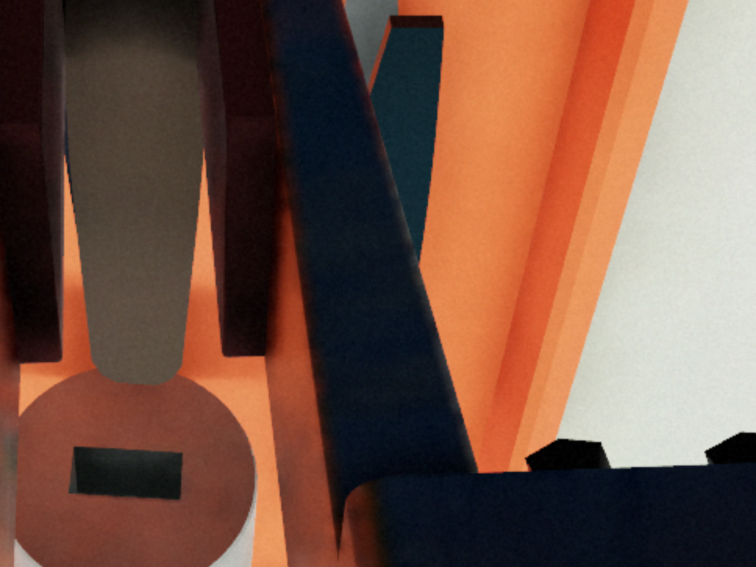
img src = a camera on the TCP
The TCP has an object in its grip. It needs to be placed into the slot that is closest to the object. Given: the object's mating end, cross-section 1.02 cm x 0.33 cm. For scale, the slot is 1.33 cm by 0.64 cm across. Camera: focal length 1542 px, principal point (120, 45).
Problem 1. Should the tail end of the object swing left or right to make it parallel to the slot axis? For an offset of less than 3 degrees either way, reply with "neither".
neither
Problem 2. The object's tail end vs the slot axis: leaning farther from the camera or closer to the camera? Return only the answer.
Closer
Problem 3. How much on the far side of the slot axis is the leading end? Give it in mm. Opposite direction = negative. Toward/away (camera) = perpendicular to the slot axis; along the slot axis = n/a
-1.5
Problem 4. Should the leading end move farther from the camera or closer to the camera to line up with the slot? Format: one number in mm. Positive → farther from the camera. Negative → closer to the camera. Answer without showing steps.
1.5
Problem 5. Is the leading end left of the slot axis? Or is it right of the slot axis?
Right
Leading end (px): (138, 371)
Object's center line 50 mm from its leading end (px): (127, 49)
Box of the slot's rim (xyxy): [68, 446, 182, 500]
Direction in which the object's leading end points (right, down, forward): [0.03, 0.71, 0.71]
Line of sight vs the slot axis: 31.1 degrees
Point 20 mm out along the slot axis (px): (122, 376)
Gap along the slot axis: 23.1 mm
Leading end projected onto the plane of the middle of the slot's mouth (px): (140, 483)
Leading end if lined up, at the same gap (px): (122, 360)
